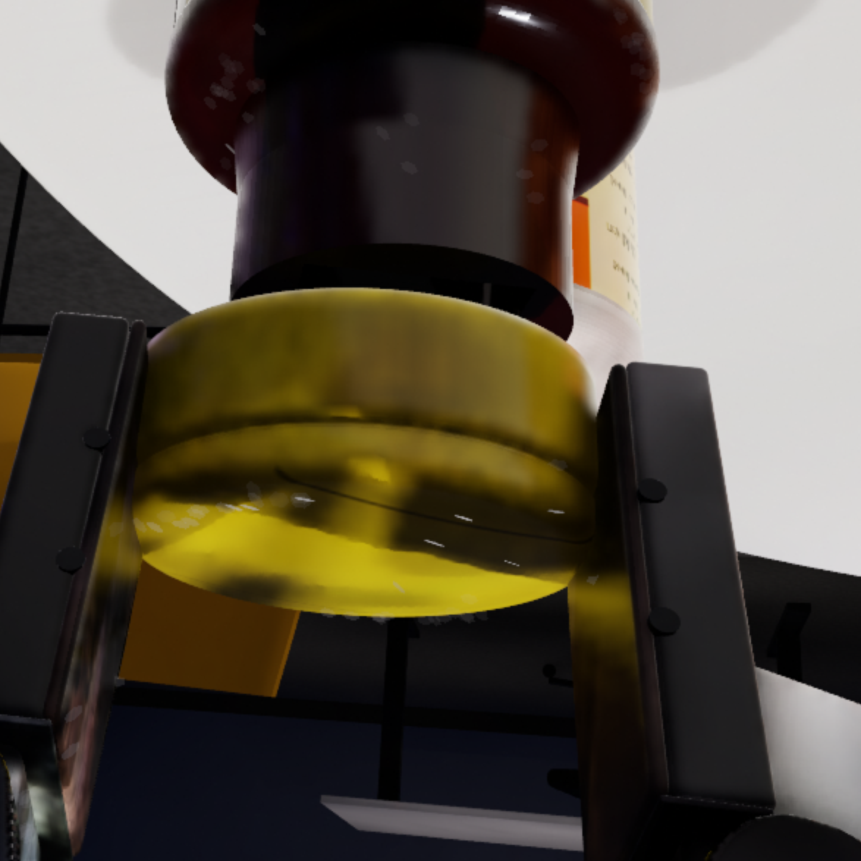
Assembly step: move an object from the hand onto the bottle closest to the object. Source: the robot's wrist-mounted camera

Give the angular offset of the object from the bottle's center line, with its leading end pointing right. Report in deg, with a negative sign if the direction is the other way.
0
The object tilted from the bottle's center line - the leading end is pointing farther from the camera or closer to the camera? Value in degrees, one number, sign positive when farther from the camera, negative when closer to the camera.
1
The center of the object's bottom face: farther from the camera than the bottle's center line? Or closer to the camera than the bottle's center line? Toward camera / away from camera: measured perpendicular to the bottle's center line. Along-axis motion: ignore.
Closer
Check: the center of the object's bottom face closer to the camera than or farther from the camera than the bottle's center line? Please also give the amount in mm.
Closer, 8 mm
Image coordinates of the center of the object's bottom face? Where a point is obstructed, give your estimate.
[360, 394]
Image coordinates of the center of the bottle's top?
[397, 325]
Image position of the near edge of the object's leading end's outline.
[361, 287]
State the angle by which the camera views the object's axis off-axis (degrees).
66°
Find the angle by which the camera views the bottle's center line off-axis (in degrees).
65°
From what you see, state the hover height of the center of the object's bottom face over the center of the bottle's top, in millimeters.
11 mm
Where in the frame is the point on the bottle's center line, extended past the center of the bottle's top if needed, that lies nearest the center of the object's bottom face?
[394, 430]
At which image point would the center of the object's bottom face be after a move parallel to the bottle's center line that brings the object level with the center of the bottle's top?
[365, 284]
